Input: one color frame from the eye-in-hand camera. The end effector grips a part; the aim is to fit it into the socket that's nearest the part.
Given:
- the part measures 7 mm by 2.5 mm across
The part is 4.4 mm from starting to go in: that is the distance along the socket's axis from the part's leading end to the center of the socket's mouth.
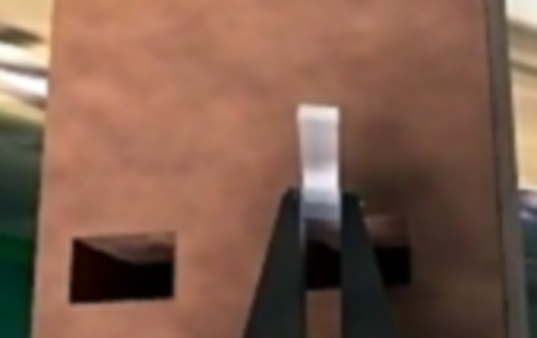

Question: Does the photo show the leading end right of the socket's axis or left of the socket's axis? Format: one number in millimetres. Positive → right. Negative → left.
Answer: -1.9

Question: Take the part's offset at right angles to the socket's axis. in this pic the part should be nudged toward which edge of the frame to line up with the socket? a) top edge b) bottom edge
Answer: b

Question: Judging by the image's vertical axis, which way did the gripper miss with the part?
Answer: Up

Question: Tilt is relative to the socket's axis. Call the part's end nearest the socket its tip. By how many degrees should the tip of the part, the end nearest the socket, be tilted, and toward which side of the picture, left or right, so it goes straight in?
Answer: 13° to the right

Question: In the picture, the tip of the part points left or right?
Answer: left

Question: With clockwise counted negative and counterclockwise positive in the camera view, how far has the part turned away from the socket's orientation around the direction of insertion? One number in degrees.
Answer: -5°

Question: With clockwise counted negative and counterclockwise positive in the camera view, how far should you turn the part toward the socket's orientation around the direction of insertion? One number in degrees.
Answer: +5°

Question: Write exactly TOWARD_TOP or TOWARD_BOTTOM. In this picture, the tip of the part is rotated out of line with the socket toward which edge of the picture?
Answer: TOWARD_BOTTOM

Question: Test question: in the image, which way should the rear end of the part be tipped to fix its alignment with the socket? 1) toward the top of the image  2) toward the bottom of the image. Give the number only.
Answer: 2
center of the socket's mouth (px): [352, 252]
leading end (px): [322, 228]
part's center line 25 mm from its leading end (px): [318, 135]
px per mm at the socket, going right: 10.0
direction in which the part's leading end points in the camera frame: [-0.01, 0.43, 0.90]
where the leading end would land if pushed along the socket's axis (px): [333, 236]
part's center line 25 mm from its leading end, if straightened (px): [243, 166]
